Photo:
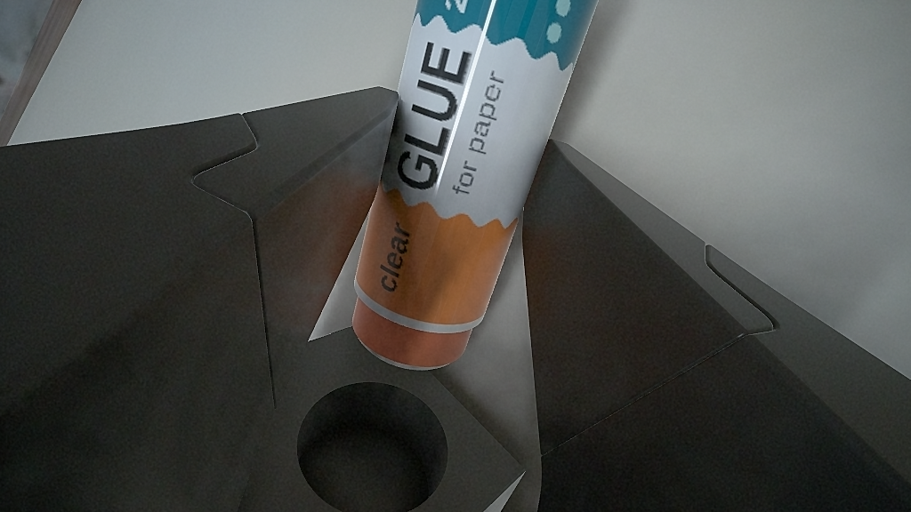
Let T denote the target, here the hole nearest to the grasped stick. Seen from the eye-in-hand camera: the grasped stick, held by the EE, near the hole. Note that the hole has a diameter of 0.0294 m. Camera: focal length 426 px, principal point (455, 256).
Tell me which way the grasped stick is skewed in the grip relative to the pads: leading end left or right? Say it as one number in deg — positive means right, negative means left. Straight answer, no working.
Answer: 0
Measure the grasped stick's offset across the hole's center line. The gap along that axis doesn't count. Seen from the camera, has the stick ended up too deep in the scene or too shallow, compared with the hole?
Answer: Too deep
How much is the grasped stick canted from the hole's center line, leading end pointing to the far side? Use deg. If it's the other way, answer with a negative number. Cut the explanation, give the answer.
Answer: -8
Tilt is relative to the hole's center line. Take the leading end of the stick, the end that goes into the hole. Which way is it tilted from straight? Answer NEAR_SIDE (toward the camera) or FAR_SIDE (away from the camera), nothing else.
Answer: NEAR_SIDE
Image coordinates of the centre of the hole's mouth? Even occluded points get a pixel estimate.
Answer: (376, 440)
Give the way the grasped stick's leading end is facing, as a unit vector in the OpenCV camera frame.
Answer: [-0.28, 0.89, 0.36]
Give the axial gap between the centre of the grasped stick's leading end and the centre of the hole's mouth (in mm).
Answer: 11.2 mm
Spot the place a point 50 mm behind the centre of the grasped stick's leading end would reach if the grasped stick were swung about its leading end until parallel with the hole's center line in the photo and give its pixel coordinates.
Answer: (478, 116)
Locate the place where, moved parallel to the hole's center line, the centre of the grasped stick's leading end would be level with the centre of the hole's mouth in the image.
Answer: (396, 373)
